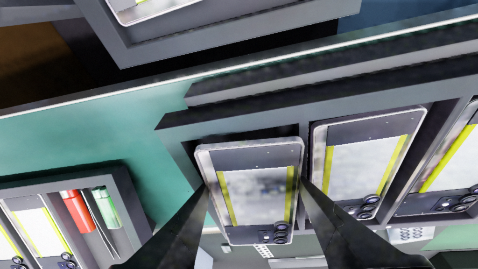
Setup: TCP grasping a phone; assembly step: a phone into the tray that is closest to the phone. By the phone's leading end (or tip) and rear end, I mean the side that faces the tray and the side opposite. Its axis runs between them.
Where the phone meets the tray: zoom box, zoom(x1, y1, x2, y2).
zoom(110, 59, 320, 269)
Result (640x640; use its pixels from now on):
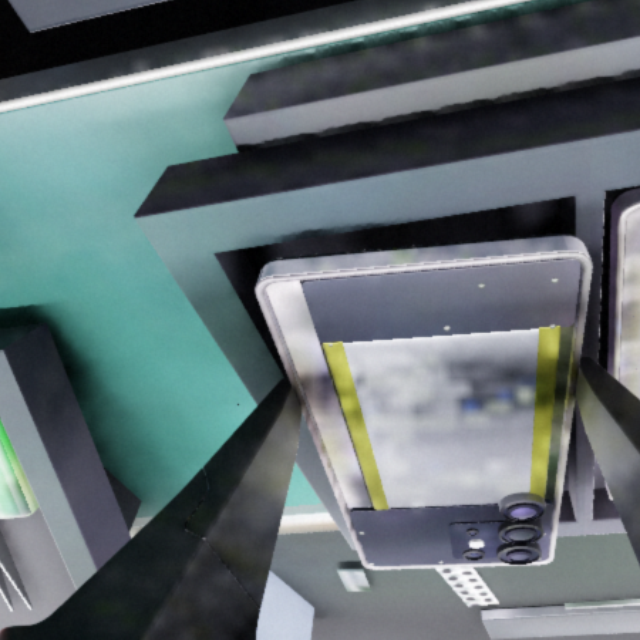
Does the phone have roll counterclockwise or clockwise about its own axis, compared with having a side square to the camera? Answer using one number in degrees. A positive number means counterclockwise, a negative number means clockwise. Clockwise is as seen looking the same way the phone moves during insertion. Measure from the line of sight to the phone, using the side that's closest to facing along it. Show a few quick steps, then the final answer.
Across its leading end, its midline runs from (328, 448) to (560, 436)
Square to the camera, that would run from (327, 446) to (560, 439)
So it's rolled about 2° counterclockwise
Answer: +2
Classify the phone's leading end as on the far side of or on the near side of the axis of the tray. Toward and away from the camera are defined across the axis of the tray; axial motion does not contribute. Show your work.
Leading end at (442, 442), tray at (441, 422)
Gap along the axis ≈ 9.7 mm
Pushed straight in, it lands at (440, 416)
Its miss has a component of 6.1 px to the near side
Scale that way ≈ 1.6 px/mm
Offset = 6.1 / 1.6 = 3.8 mm
Answer: near side
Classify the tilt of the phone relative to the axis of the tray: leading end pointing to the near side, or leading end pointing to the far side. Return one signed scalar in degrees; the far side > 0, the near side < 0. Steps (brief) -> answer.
If it were straight, the phone would be seen about 61° from end-on
It's seen about 59° from end-on
Its rear end leans 61 - 59 = 2° to the near side, so its leading end points to the far side
Answer: +2
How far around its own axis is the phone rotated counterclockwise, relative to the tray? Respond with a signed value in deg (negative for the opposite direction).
-5
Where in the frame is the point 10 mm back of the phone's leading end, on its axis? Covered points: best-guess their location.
(443, 472)
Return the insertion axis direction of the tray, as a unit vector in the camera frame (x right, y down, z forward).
[0.02, -0.62, 0.78]
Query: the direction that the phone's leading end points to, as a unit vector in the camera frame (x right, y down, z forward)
[0.02, -0.60, 0.80]
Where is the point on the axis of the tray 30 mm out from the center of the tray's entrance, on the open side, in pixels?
(446, 512)
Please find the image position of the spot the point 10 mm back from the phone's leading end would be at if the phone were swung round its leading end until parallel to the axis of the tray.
(443, 472)
